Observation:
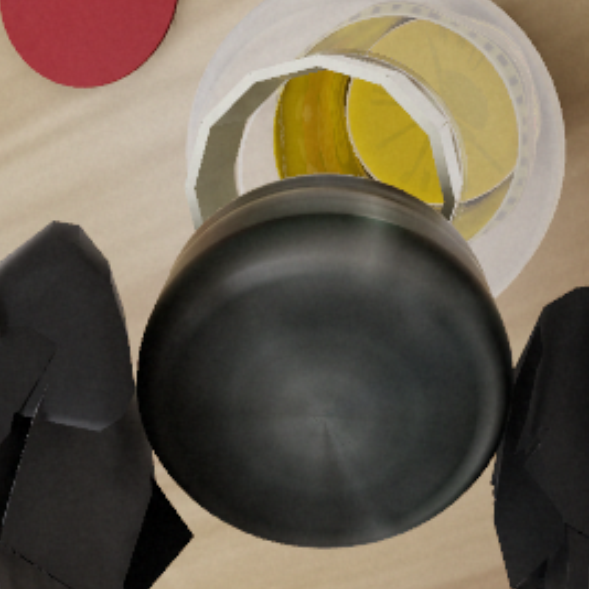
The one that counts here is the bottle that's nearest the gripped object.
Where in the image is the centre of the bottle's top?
[314, 195]

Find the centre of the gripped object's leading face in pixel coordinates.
[326, 332]

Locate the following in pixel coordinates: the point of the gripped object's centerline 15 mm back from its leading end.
[324, 393]

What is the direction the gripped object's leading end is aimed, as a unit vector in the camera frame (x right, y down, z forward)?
[0.07, -0.22, 0.97]

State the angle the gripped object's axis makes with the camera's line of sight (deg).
26 deg

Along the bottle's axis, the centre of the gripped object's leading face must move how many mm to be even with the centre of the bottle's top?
5.7 mm

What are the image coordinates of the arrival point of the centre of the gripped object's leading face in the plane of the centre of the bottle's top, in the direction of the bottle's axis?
[335, 319]

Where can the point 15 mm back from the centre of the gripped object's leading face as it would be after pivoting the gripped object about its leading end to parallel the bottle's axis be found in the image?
[296, 375]

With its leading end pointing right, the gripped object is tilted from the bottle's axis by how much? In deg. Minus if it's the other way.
-12

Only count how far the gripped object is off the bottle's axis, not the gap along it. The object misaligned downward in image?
Yes

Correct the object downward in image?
No

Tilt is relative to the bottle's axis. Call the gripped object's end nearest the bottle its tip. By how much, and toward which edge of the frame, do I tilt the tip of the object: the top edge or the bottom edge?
8° toward the bottom edge

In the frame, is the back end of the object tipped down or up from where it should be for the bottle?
down

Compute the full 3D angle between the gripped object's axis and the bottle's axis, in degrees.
14 deg
